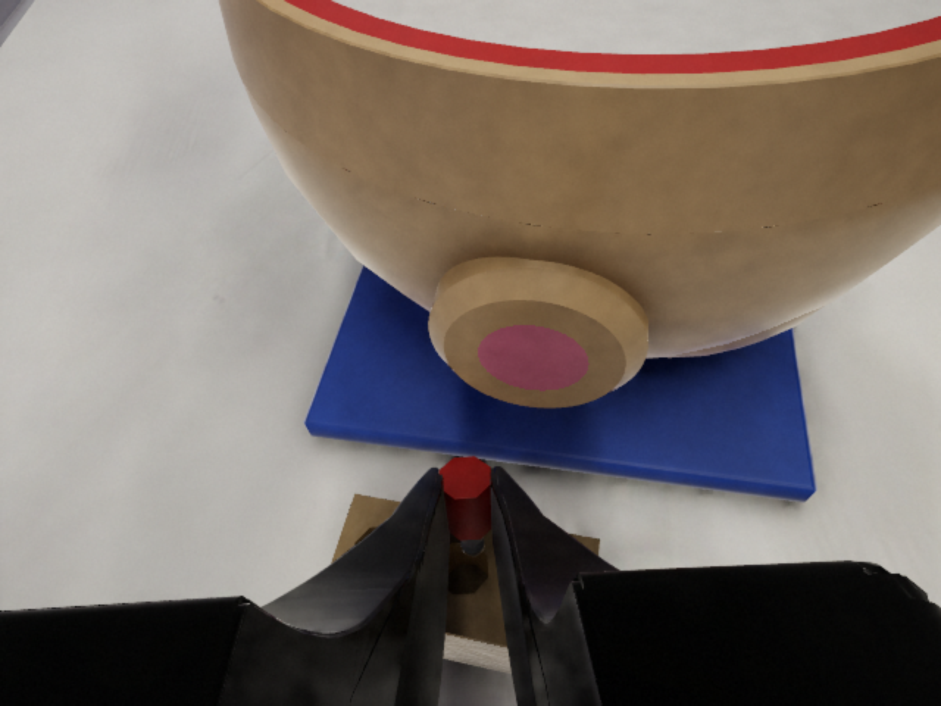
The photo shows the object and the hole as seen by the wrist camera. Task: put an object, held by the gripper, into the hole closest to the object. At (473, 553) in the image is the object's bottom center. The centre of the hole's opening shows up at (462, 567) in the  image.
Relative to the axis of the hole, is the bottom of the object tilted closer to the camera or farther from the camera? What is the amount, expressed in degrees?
Closer, 13.4 degrees
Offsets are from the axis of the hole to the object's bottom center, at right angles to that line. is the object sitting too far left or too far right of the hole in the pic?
too far right
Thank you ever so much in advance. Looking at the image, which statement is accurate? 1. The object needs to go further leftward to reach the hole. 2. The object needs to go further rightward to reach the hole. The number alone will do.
1
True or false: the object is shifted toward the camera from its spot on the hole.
False
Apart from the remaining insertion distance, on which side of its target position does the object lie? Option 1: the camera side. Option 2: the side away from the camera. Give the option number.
2
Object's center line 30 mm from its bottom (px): (465, 480)
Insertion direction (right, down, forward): [0.06, 0.59, 0.81]
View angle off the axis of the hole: 17.5 degrees
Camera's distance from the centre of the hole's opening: 17.0 cm
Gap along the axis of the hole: 0.8 mm
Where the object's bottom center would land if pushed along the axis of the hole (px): (474, 554)
